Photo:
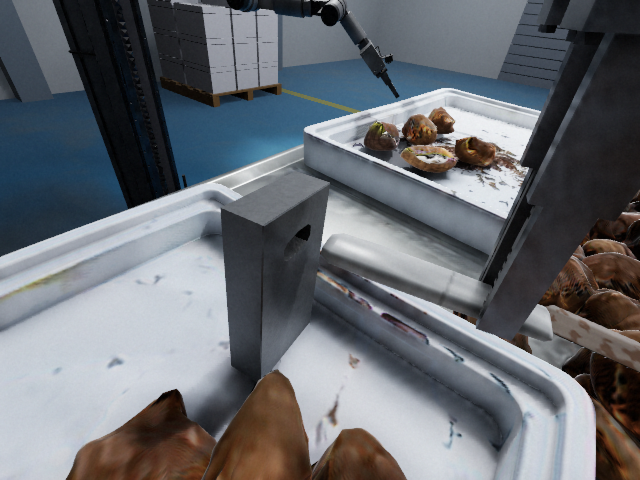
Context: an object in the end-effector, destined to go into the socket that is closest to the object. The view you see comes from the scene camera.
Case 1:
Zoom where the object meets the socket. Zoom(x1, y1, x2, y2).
zoom(260, 110, 490, 340)
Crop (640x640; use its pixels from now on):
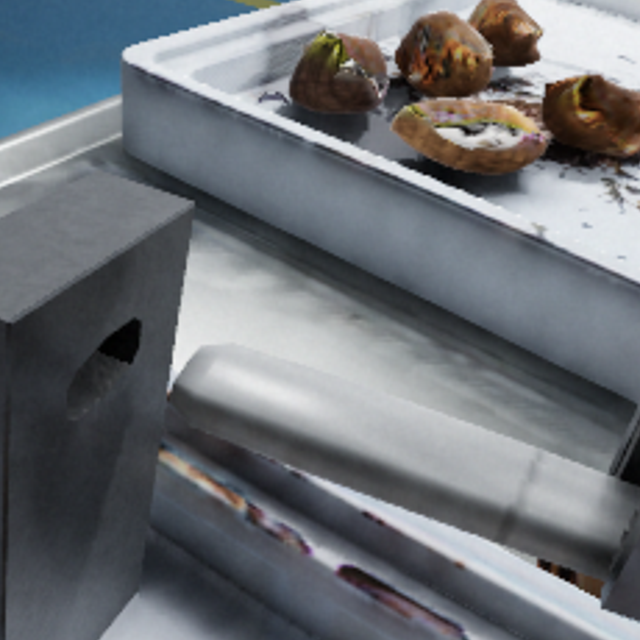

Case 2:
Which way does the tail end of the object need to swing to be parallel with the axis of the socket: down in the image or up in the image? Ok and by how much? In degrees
down, 2 degrees

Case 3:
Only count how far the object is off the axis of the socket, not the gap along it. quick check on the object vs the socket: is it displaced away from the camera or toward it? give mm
away from the camera, 6.4 mm

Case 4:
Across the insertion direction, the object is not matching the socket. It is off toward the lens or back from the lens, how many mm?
Back from the lens, 6.4 mm.

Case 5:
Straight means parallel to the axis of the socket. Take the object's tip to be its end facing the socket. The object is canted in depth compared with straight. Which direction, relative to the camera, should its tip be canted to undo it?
Away from the camera
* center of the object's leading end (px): [181, 371]
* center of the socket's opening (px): [105, 368]
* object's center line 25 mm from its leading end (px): [318, 421]
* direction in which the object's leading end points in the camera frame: [-0.90, -0.33, 0.29]
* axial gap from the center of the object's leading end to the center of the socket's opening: 10.6 mm
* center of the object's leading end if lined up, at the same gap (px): [159, 391]
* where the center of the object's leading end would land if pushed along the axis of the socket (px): [129, 349]
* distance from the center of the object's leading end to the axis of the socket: 7.8 mm
